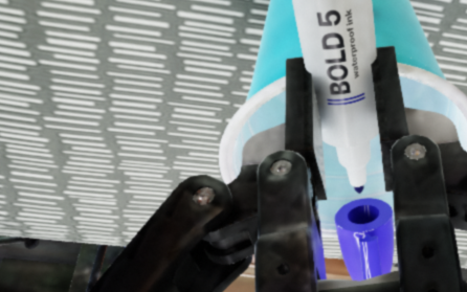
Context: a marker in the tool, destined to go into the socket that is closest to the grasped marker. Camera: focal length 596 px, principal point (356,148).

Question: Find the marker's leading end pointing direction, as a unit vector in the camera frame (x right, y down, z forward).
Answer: [0.09, 0.60, 0.80]
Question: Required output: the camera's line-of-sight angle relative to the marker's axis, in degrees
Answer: 33
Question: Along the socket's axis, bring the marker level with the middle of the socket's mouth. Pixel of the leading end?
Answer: (362,209)
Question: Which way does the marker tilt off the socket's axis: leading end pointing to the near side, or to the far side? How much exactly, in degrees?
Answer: 7° to the far side
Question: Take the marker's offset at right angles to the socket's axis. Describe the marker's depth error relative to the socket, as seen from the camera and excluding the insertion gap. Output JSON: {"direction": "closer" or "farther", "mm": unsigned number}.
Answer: {"direction": "farther", "mm": 3}
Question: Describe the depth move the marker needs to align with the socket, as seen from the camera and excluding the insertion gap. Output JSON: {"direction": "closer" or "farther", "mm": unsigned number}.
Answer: {"direction": "closer", "mm": 3}
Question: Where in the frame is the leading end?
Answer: (359,193)
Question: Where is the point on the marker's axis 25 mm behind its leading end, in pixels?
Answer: (353,153)
